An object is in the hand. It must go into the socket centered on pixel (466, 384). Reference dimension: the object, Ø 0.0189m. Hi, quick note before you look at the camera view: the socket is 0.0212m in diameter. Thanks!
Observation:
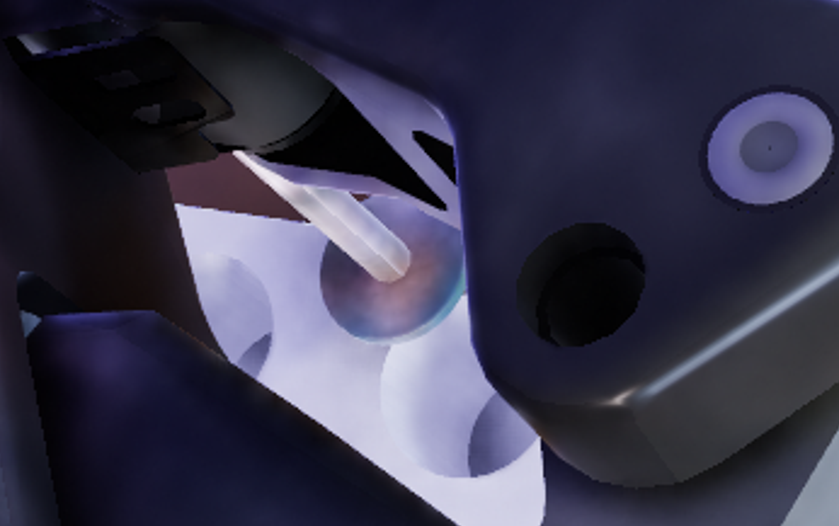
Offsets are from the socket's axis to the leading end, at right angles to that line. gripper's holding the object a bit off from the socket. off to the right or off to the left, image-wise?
to the left
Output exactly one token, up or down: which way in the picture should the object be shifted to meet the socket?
down
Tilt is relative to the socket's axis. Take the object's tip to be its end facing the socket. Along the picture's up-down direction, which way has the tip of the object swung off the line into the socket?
Downward
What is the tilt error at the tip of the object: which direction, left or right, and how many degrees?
Right, 3°
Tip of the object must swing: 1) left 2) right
1
